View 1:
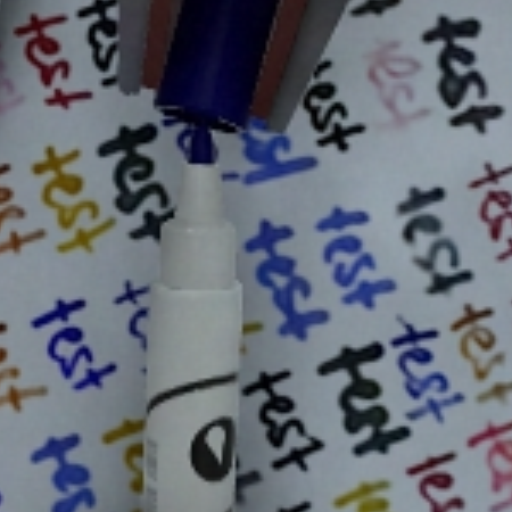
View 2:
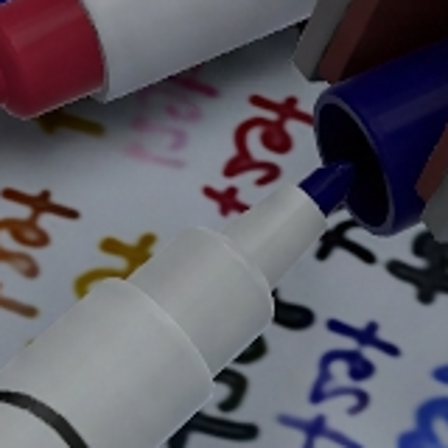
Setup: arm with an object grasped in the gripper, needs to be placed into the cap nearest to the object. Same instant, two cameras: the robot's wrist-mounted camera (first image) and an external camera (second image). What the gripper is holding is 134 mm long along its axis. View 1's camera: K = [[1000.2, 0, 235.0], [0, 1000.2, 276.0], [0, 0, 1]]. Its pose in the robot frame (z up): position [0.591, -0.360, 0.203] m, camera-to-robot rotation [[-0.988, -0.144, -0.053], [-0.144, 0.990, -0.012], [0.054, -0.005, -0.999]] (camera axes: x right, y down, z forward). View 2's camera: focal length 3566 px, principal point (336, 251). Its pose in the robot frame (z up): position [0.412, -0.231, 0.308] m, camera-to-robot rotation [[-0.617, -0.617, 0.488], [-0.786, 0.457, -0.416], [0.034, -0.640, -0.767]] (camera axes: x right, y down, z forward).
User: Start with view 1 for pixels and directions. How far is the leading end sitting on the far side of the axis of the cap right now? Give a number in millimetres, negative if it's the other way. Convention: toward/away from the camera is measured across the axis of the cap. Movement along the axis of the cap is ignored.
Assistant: -1.0
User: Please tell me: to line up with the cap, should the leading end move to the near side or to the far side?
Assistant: far side
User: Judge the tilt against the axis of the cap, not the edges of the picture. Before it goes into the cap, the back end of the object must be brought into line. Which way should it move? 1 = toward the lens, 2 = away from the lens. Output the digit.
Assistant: 1
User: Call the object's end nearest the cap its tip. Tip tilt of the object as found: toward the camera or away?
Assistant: As found, the tip is tilted 11.1° toward the camera.
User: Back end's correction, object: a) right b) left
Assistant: b
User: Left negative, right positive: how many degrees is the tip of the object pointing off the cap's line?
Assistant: -12.9°
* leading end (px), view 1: (202, 122)
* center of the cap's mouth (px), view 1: (199, 120)
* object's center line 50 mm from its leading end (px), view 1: (191, 412)
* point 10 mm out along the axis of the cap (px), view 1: (183, 178)
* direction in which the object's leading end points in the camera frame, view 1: [0.05, -0.98, -0.19]
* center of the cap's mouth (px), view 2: (352, 165)
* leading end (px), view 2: (353, 164)
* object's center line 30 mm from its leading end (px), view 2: (137, 357)
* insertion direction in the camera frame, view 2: [0.85, -0.39, 0.35]
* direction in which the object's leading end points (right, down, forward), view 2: [0.71, -0.64, 0.31]
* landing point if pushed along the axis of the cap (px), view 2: (356, 162)
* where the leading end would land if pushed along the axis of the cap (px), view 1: (203, 120)
